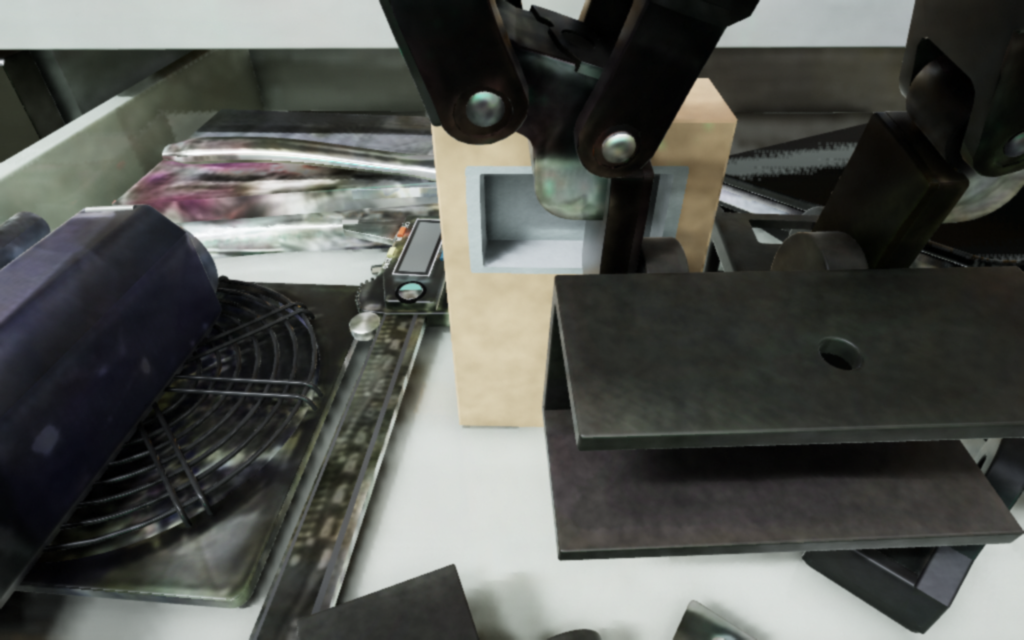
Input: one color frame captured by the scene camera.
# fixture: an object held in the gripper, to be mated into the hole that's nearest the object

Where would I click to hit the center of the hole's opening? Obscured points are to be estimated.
(572, 223)
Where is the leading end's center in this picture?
(716, 256)
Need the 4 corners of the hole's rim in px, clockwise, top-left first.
(478, 172), (673, 174), (657, 269), (482, 266)
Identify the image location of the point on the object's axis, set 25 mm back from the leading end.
(757, 339)
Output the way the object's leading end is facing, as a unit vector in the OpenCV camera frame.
[-0.05, -0.68, 0.73]
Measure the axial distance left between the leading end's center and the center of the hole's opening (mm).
18.1
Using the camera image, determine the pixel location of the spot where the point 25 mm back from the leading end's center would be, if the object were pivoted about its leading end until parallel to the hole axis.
(748, 332)
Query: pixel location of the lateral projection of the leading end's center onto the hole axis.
(576, 265)
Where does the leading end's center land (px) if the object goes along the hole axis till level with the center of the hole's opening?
(698, 213)
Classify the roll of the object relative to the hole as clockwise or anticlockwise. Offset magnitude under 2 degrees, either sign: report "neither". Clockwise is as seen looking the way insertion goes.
neither
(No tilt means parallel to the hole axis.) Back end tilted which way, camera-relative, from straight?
Away from the camera.
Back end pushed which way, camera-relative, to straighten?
Toward the camera.
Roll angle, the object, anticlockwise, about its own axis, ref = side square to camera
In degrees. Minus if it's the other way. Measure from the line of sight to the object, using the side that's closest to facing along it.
-33
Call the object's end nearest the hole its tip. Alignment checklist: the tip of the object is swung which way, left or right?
left
